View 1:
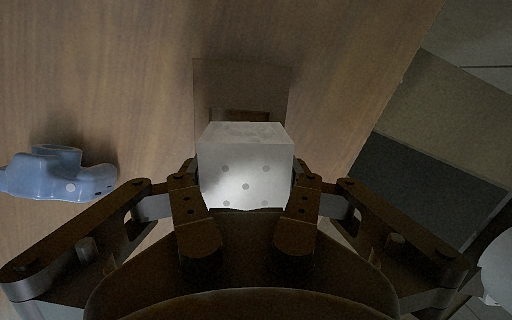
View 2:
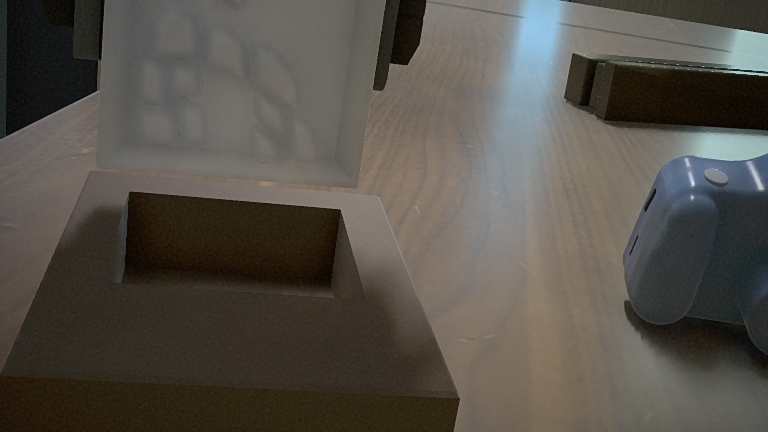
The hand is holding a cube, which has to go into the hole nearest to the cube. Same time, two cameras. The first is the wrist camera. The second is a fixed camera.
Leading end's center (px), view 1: x=245, y=154
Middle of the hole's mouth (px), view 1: x=239, y=140
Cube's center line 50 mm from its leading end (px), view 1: x=245, y=184
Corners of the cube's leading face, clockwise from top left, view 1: x=210, y=121, x=280, y=122, x=275, y=183, x=213, y=183
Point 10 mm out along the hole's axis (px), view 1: x=239, y=144
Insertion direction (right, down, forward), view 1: [-0.06, -0.37, 0.93]
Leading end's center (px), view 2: x=224, y=142
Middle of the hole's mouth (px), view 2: x=237, y=240
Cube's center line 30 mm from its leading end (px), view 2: x=237, y=11
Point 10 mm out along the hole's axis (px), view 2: x=241, y=200
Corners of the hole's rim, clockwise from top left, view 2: x=129, y=191, x=340, y=209, x=366, y=300, x=101, y=282
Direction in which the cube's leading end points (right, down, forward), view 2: [-0.15, 0.93, 0.33]
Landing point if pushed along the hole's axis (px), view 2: x=216, y=232
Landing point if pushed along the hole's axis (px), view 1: x=244, y=145
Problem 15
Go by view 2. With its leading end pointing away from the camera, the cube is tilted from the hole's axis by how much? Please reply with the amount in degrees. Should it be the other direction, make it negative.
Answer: -0.8
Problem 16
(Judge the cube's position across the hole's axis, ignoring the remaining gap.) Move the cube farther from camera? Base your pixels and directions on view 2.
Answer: No
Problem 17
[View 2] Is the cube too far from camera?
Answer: Yes
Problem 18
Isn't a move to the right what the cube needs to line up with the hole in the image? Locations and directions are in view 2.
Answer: Yes
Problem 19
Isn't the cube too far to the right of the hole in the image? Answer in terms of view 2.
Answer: No
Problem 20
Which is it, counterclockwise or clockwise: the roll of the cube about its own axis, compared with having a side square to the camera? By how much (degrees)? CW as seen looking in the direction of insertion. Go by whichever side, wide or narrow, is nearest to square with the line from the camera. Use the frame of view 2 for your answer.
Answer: Counterclockwise, 4.3°
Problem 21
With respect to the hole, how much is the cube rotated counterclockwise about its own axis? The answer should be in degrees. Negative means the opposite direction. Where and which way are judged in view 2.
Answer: 3.3
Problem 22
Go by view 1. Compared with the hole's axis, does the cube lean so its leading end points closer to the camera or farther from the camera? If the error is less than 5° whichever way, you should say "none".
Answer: none
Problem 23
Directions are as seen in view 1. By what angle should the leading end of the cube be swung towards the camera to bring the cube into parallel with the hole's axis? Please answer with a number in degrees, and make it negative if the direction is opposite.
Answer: -0.7
